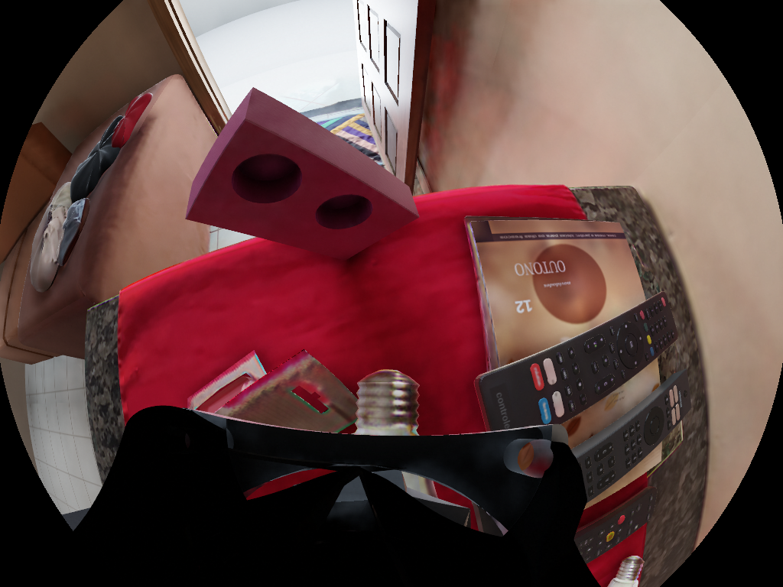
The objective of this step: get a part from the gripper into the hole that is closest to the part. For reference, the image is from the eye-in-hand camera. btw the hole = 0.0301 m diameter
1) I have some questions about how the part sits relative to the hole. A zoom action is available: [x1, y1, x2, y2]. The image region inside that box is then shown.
[150, 140, 480, 470]
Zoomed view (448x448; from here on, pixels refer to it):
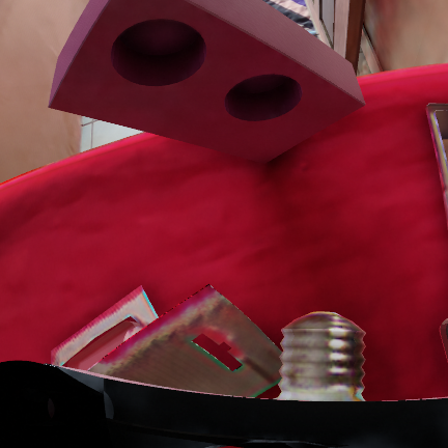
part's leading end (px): (323, 313)
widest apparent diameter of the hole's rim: 79 px
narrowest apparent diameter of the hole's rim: 45 px
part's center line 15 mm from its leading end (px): (322, 360)
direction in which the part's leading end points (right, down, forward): [0.03, -0.92, 0.39]
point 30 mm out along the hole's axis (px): (276, 169)
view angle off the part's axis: 83.0 degrees
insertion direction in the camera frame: [-0.23, -0.93, 0.29]
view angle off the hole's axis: 54.8 degrees
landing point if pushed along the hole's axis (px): (276, 97)
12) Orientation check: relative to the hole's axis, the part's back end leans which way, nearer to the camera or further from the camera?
nearer
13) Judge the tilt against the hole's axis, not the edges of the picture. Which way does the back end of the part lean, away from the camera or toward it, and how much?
Toward the camera, 5.9 degrees.
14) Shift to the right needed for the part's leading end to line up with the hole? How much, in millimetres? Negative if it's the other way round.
-5
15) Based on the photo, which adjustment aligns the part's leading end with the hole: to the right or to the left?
left
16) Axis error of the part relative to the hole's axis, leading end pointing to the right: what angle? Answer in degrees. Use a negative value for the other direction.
15.0
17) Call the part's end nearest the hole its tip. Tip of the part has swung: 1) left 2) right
2
